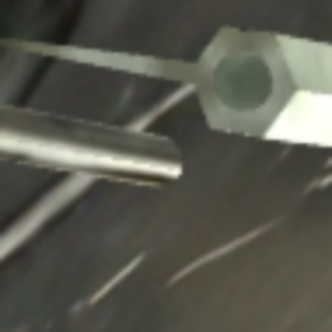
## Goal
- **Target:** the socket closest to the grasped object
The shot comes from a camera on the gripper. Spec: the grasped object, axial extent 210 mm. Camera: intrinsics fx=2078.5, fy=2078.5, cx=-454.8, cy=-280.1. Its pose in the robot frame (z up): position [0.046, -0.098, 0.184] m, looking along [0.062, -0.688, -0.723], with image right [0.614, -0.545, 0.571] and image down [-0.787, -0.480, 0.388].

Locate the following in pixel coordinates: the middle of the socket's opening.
x=242, y=81
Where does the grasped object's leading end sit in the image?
x=163, y=162
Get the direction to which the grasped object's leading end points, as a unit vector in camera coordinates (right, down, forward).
[0.74, 0.24, 0.63]
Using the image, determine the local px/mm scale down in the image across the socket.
9.2
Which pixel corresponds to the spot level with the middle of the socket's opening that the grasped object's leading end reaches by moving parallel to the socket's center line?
x=216, y=167
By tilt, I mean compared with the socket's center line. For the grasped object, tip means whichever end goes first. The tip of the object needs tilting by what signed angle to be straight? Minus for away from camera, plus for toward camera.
-3°
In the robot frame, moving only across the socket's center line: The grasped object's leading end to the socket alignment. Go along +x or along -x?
+x
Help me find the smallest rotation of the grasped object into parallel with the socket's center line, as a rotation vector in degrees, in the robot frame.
[3, 1, 1]
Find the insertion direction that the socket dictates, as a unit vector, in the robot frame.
[0.33, -0.94, 0.00]
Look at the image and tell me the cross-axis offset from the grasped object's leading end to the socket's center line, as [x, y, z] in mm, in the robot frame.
[9.2, 3.2, -2.0]
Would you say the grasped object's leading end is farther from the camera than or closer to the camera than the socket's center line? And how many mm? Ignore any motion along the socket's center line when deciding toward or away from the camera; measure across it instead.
2 mm farther
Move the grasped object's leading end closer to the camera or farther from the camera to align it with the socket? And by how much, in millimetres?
2 mm closer
